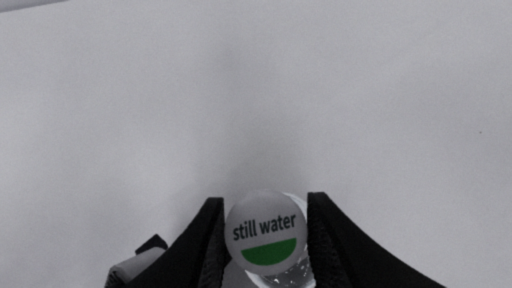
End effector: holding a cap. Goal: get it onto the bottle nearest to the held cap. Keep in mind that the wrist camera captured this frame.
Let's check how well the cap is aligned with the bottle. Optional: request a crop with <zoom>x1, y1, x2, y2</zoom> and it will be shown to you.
<zoom>180, 128, 340, 288</zoom>
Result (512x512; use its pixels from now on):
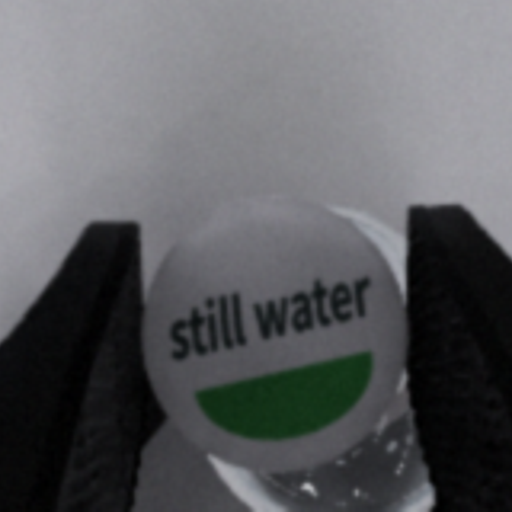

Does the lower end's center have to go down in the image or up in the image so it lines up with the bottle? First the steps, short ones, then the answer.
Lower end at (272, 322), bottle at (327, 297)
Gap along the axis ≈ 5.5 mm
Pushed straight on, it lands at (275, 329)
Its miss has a component of 31.3 px down in the image
Scale that way ≈ 7.75 px/mm
Offset = 31.3 / 7.75 = 4.0 mm
Answer: Up

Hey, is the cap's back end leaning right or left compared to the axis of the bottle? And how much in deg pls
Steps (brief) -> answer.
Lower end at (272, 322)
10 mm back along its center line: (274, 331)
If it were straight, that would be at (266, 306)
The difference has a component of 8.1 px right
At about 8.58 px/mm, that's 8.1 / 8.58 = 0.9 mm
Its back end leans asin(0.9 / 10) = 5° that way, so its lower end points left
Answer: Right, 5°

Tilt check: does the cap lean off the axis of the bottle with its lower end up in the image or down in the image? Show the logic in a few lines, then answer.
Lower end at (272, 322)
10 mm back along its center line: (274, 331)
If it were straight, that would be at (266, 306)
The difference has a component of 23.6 px down in the image
At about 8.76 px/mm, that's 23.6 / 8.76 = 2.7 mm
Its back end leans asin(2.7 / 10) = 16° that way, so its lower end points up in the image
Answer: Up
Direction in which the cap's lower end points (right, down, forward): [0.00, 0.16, 0.99]
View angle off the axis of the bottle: 11°
